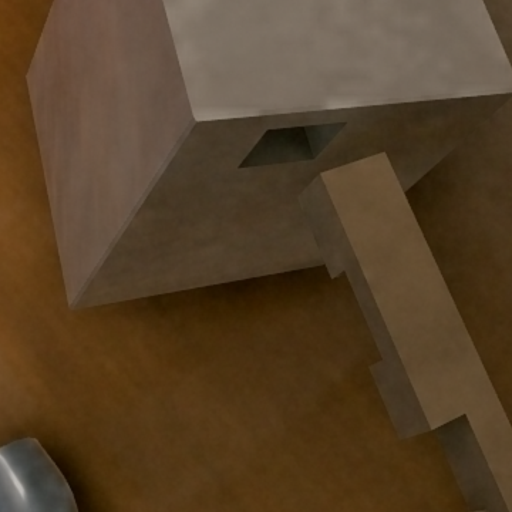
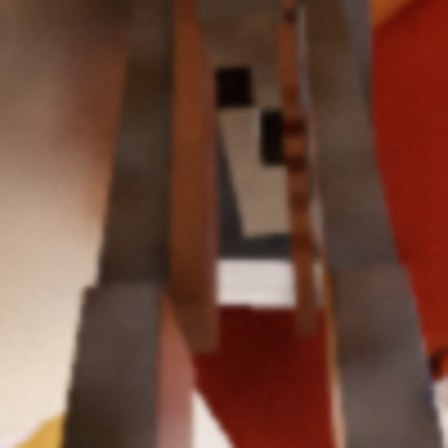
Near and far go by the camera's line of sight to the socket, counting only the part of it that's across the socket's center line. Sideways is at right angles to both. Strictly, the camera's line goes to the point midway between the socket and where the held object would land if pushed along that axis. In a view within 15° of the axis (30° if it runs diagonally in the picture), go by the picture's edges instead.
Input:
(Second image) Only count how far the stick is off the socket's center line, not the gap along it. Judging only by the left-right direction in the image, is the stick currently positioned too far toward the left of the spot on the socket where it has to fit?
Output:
Yes

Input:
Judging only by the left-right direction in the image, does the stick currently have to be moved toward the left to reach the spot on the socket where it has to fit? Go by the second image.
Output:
No

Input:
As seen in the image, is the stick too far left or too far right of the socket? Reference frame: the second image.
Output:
Too far left

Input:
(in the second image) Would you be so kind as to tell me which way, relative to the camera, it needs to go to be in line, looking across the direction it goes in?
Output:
Away from the camera

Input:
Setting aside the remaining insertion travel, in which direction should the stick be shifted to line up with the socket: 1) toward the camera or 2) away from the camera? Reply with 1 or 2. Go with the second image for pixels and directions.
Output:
2

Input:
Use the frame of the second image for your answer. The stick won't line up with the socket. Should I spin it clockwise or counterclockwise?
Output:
Spin it 6° clockwise.

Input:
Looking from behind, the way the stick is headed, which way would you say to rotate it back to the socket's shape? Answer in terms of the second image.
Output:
Clockwise.

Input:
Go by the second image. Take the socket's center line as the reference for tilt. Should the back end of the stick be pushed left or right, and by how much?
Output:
Right, 9°

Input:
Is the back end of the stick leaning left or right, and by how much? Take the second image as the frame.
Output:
Left, 9°
